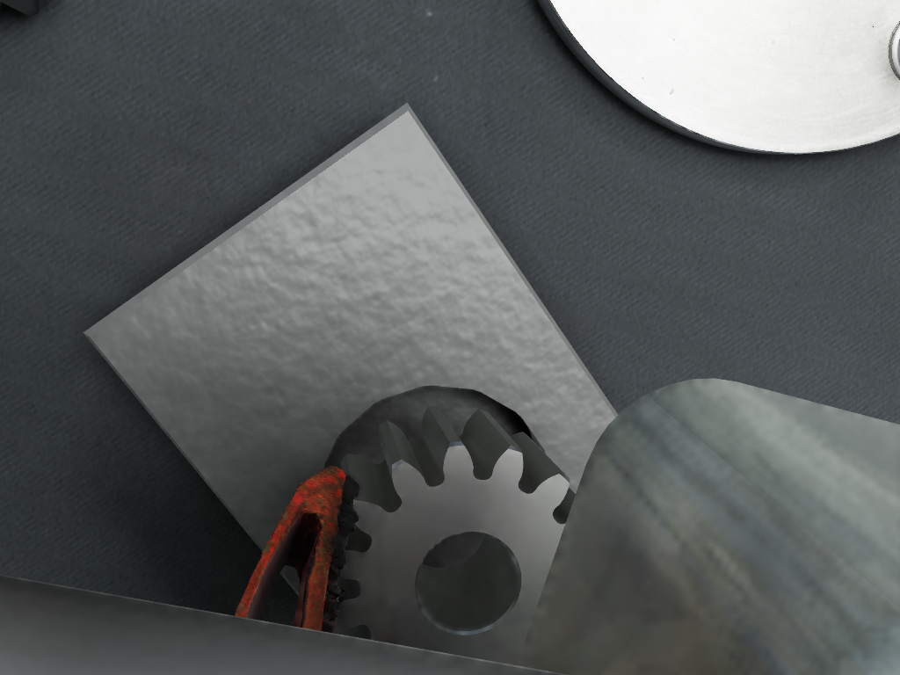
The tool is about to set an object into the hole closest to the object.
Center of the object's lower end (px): (443, 525)
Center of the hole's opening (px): (436, 501)
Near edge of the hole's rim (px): (403, 390)
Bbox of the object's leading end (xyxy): [321, 406, 560, 641]
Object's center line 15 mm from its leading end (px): (457, 557)
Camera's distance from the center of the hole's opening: 17.9 cm
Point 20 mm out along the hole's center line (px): (448, 542)
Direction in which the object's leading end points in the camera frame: [-0.15, -0.14, 0.98]
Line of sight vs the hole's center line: 21°
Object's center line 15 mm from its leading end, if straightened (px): (454, 561)
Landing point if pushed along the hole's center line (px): (432, 487)
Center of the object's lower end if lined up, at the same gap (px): (448, 540)
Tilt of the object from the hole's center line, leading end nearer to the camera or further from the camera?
Further
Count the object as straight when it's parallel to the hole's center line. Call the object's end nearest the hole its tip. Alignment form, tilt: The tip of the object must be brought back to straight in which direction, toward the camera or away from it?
The tip must be brought back 2° toward the camera.
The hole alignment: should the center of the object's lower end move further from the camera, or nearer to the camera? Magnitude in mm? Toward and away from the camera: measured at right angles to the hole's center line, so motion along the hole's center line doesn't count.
3.0 mm further
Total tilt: 3°
